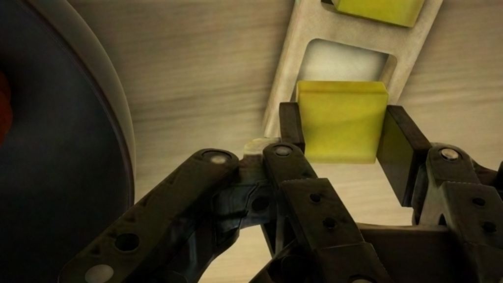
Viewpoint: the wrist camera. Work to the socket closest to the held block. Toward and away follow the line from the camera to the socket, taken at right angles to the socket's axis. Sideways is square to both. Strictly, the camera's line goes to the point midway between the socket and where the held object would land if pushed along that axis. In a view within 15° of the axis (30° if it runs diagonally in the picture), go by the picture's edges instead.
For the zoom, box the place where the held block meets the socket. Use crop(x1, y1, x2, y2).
crop(230, 0, 440, 210)
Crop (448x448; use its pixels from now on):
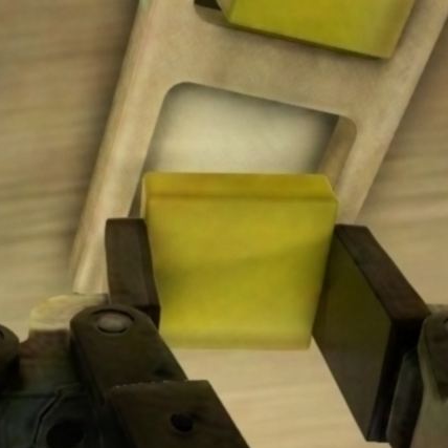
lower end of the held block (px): (224, 248)
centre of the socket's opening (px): (234, 190)
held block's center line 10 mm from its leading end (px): (232, 277)
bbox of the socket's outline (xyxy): [116, 77, 363, 288]
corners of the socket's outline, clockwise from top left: (169, 77), (363, 120), (292, 288), (116, 253)
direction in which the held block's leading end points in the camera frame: [0.02, -0.56, 0.83]
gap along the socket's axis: 20.2 mm
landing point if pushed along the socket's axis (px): (208, 200)

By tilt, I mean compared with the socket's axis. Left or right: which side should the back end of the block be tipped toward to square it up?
Right

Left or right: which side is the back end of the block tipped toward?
Left

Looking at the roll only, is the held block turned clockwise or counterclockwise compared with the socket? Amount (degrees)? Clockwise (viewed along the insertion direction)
counterclockwise, 12°

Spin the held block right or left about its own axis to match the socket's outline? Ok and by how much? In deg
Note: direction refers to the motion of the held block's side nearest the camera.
right, 12°

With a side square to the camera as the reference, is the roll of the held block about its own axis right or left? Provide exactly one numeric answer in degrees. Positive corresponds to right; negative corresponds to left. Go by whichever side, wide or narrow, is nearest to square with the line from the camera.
19

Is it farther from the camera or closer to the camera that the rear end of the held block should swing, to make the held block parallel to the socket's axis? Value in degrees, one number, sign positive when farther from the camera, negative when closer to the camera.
-1
